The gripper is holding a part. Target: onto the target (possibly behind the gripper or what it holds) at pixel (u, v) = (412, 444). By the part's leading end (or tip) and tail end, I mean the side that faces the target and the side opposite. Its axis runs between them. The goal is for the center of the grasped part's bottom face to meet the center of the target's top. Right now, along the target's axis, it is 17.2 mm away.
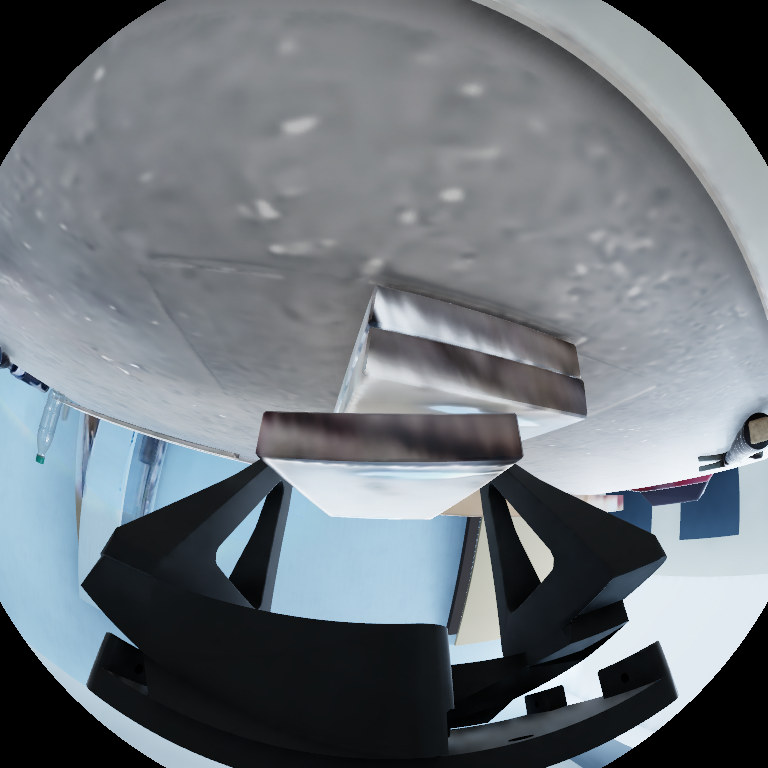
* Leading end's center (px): (383, 476)
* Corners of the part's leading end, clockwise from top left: (260, 405), (516, 412), (431, 500), (330, 498)
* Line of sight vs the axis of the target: 79 degrees
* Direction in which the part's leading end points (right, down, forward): [0.02, -0.86, 0.52]
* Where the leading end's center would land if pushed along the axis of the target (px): (387, 444)
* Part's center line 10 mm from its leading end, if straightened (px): (381, 495)
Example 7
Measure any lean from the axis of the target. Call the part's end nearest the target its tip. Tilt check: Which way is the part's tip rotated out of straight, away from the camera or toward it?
The tip is rotated 9° away from the camera.
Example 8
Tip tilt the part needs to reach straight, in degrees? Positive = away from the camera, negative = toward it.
-9°
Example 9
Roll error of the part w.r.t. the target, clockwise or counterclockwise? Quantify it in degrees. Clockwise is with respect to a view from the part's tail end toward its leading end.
Counterclockwise, 12 degrees
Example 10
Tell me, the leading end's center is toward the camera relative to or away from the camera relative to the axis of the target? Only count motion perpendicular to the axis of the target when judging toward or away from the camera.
Away
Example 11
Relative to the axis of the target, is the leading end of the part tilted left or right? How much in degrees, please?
Left, 6 degrees
